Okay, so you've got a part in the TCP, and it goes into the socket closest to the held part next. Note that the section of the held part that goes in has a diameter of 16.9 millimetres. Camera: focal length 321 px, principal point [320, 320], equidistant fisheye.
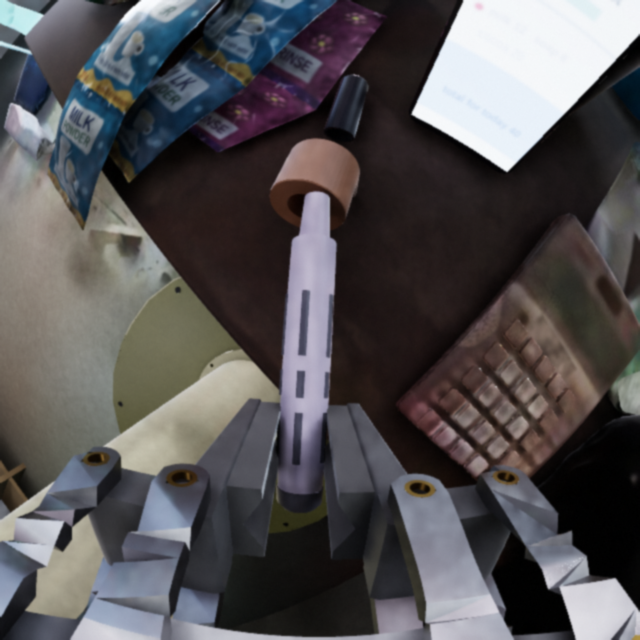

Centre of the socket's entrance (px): [306, 207]
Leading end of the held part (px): [317, 197]
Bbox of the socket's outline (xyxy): [287, 193, 326, 220]
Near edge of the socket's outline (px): [311, 196]
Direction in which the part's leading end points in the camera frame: [0.06, -0.99, 0.15]
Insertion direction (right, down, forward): [0.28, -0.91, 0.30]
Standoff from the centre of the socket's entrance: 1.8 mm
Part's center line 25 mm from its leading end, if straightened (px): [297, 248]
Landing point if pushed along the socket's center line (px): [318, 194]
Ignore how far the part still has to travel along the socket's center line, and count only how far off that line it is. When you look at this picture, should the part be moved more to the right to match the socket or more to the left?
left
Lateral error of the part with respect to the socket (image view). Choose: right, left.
Right
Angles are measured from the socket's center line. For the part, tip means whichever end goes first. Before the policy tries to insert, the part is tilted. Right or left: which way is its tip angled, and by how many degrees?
Left, 15 degrees
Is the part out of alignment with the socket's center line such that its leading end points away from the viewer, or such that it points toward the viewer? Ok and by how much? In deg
6° toward
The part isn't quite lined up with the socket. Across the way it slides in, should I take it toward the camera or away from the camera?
away
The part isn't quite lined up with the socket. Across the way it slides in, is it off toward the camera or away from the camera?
toward
